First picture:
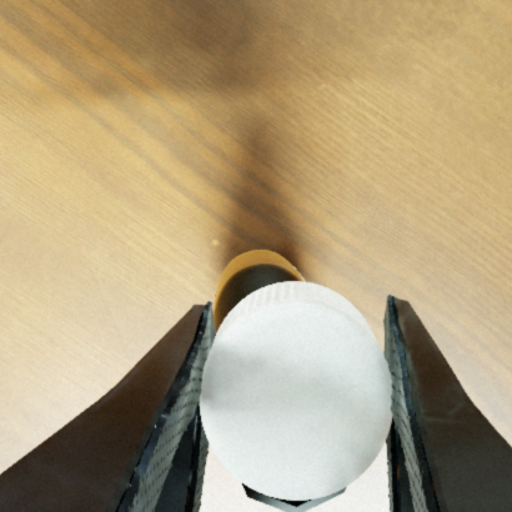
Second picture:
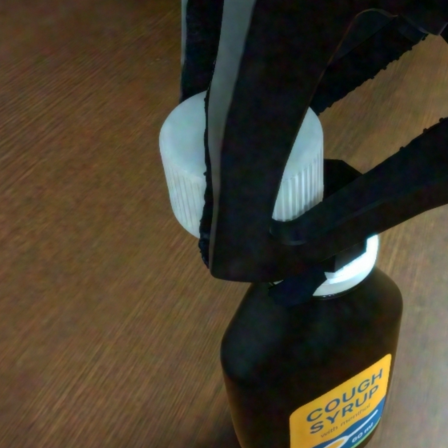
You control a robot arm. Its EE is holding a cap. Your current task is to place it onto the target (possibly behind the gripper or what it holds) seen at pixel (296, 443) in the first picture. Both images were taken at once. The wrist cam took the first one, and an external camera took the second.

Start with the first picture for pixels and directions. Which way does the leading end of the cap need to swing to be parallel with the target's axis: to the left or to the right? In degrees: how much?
left, 5°
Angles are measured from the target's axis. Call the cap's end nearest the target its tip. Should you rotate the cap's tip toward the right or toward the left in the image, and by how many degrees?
Toward the left, 5°
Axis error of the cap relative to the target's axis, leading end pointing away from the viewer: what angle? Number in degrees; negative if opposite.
+2
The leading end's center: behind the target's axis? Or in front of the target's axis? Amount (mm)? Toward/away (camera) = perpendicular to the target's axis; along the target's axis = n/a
in front, 14.5 mm
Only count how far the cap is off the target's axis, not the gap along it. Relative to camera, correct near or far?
Far
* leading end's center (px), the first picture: x=294, y=367
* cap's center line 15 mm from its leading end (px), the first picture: x=296, y=397
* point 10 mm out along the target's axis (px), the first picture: x=302, y=471
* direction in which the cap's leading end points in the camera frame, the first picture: [0.01, 0.09, 1.00]
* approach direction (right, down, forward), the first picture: [-0.08, 0.07, 0.99]
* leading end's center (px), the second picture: x=248, y=191
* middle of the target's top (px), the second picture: x=317, y=190
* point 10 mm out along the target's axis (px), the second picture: x=317, y=152
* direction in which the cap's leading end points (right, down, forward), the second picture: [-0.07, 0.67, 0.74]
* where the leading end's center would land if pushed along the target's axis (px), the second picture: x=249, y=204
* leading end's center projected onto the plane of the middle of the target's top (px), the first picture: x=292, y=361
